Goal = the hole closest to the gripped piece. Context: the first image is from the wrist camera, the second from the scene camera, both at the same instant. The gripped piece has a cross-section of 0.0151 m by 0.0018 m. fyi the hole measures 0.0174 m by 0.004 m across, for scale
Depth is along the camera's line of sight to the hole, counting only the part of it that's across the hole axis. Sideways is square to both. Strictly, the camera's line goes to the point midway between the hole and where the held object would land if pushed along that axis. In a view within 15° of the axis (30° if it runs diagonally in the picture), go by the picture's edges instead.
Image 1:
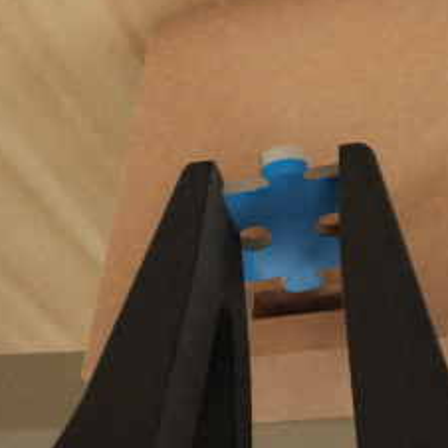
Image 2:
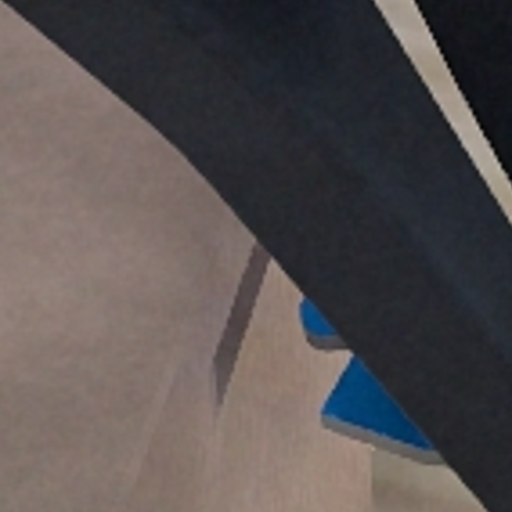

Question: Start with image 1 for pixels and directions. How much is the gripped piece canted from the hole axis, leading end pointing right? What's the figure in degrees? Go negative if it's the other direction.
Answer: -14

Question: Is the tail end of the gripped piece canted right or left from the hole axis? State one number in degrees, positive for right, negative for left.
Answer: +14

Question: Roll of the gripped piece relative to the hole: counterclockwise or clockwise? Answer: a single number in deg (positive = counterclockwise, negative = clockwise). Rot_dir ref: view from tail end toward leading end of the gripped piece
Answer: +13

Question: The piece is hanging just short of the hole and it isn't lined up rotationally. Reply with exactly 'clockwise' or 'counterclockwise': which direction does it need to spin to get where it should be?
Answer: clockwise

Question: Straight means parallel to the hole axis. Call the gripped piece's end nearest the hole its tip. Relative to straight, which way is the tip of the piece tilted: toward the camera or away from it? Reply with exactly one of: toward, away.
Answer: away

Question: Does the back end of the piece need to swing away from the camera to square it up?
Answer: Yes
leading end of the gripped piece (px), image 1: (303, 285)
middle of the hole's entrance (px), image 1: (311, 299)
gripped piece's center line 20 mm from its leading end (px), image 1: (289, 203)
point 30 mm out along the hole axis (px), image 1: (213, 182)
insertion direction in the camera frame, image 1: [0.40, 0.57, 0.72]
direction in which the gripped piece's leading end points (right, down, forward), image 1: [0.10, 0.61, 0.79]
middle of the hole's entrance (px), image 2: (248, 292)
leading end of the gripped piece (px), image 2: (307, 301)
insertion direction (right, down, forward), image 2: [-0.98, -0.06, 0.19]
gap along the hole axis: 4 mm
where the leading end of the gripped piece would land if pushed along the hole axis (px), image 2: (247, 296)
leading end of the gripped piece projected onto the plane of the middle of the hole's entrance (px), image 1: (314, 298)
